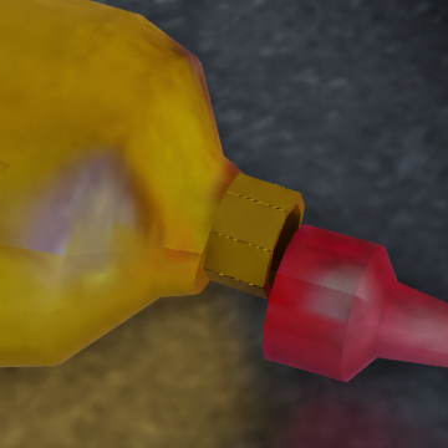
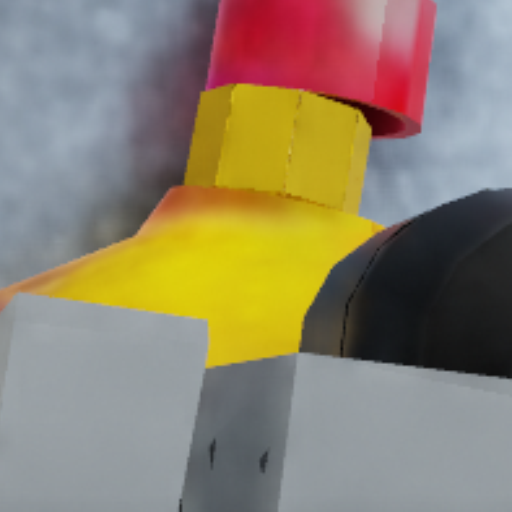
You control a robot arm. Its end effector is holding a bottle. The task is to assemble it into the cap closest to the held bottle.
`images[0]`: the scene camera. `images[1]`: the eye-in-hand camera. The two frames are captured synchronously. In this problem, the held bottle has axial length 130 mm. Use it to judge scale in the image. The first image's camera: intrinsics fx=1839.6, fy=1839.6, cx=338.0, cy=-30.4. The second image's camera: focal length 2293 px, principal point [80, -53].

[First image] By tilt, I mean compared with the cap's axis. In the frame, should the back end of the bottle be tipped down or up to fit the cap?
down

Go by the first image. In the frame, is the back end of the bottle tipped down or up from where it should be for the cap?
up

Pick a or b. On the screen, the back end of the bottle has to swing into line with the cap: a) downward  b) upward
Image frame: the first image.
a

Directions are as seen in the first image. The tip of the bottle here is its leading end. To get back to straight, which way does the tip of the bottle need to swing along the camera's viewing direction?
Toward the camera

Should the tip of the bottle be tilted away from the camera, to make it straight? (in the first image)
No

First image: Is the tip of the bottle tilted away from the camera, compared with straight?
Yes

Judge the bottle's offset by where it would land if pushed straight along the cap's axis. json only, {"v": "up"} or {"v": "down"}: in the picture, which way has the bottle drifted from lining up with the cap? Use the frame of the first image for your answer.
{"v": "up"}

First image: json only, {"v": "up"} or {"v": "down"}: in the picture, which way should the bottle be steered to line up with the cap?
{"v": "down"}

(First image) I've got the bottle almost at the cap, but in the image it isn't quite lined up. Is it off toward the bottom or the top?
top

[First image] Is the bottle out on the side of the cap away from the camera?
No

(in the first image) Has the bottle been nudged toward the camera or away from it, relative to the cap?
Toward it

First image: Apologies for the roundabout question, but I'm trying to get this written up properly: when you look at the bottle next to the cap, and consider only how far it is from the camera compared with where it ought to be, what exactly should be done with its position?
Move it farther from the camera
